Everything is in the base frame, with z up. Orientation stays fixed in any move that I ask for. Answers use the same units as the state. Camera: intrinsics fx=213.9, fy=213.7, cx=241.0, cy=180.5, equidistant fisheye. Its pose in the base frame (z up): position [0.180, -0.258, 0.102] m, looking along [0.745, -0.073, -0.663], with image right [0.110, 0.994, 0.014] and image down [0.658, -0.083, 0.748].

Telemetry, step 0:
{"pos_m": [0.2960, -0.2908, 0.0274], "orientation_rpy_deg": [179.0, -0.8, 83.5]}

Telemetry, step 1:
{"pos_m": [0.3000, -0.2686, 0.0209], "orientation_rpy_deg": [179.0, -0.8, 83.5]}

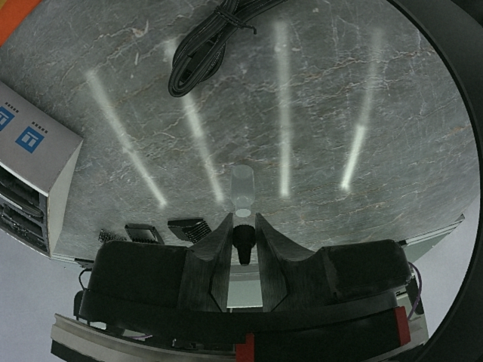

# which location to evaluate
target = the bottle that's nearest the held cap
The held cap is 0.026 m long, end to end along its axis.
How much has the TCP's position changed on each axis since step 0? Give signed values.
[0.0040, 0.0222, -0.0065]
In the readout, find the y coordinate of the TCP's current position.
-0.2686
